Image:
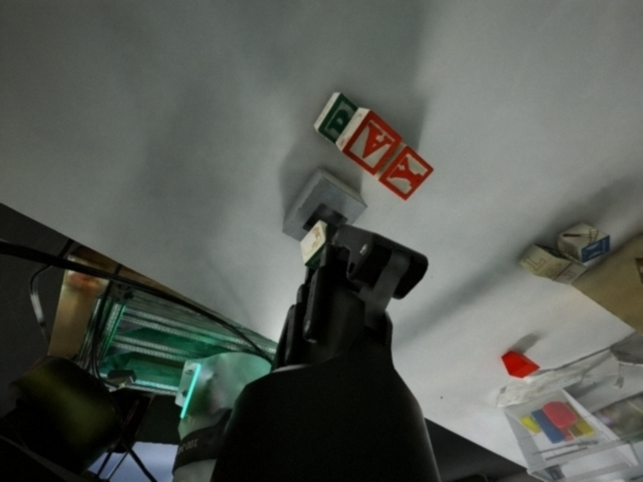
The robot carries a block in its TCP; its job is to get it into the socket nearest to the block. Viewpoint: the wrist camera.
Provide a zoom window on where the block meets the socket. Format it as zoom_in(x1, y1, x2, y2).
zoom_in(260, 160, 360, 260)
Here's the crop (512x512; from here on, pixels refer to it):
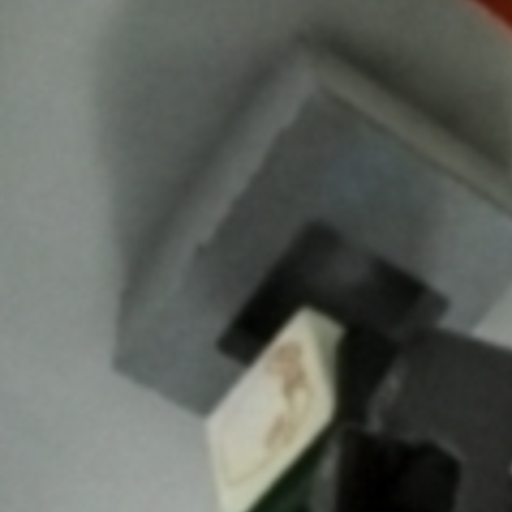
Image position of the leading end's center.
(317, 397)
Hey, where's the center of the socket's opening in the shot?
(333, 325)
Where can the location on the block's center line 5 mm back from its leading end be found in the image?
(323, 414)
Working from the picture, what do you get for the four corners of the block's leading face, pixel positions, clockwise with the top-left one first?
(302, 302), (430, 374), (330, 481), (202, 421)
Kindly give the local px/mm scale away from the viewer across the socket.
4.8
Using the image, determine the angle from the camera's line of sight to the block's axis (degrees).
39.2
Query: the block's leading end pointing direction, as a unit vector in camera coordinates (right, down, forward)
[-0.19, -0.61, 0.77]
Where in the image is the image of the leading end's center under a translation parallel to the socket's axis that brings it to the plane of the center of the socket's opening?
(312, 369)
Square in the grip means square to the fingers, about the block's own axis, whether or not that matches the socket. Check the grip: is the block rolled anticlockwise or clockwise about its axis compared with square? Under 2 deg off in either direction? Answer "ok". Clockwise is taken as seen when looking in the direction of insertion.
clockwise
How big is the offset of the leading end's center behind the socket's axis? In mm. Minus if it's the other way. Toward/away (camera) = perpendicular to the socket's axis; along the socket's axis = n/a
8
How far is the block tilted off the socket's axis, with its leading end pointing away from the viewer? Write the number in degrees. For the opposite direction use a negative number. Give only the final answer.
-6.5
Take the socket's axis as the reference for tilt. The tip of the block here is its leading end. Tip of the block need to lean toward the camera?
No
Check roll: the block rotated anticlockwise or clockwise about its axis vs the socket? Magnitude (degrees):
2.5 deg clockwise
